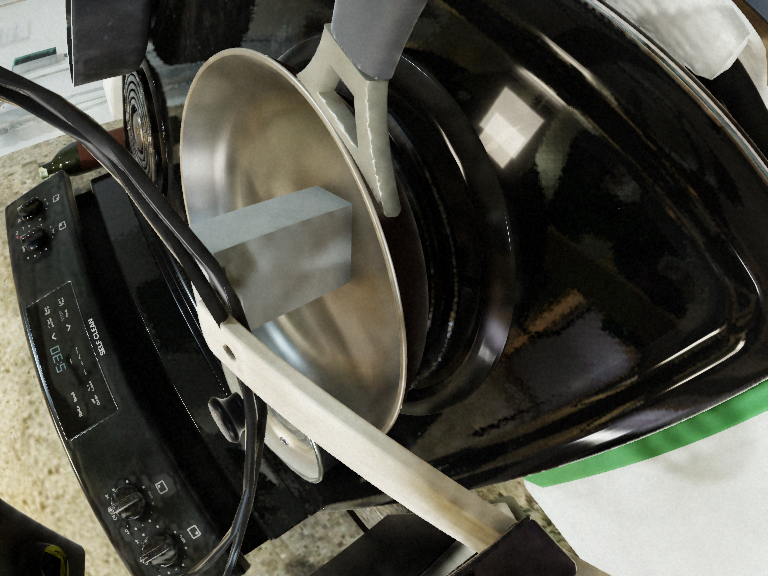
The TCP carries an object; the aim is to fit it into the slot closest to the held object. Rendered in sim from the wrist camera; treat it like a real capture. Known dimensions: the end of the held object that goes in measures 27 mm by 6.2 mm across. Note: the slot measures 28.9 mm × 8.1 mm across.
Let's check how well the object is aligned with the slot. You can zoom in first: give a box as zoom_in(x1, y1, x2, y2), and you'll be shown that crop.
zoom_in(150, 250, 430, 530)
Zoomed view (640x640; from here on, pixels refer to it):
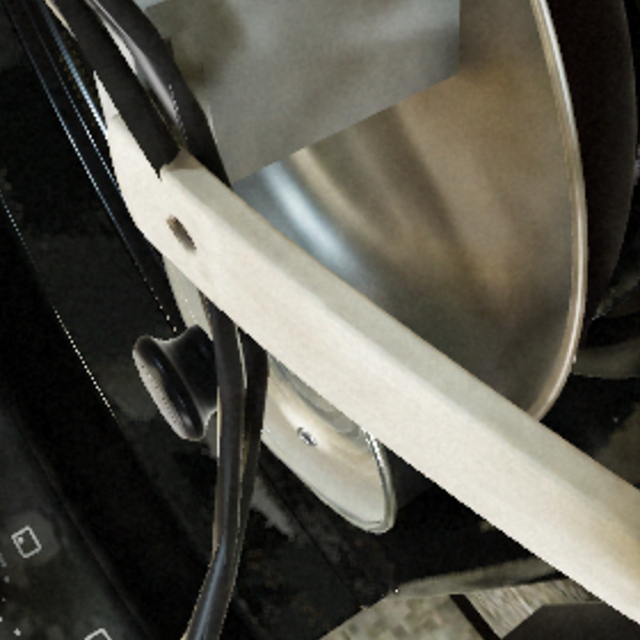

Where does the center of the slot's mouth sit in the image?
[187, 102]

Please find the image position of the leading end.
[125, 158]

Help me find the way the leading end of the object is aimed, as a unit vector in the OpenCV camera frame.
[-0.79, -0.45, 0.41]

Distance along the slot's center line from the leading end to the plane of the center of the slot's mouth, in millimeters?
1.2 mm

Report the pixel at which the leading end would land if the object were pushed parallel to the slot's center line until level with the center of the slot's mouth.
[122, 154]

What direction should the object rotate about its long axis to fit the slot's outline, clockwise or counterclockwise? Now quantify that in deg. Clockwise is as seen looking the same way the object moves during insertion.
1.0 deg clockwise

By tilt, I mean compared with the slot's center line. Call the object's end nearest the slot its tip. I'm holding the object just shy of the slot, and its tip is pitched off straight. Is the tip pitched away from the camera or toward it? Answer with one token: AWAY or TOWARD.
TOWARD

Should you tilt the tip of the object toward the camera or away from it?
away

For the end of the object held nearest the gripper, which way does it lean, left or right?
right

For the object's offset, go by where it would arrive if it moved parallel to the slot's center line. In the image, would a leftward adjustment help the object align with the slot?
No

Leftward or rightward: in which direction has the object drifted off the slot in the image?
Leftward
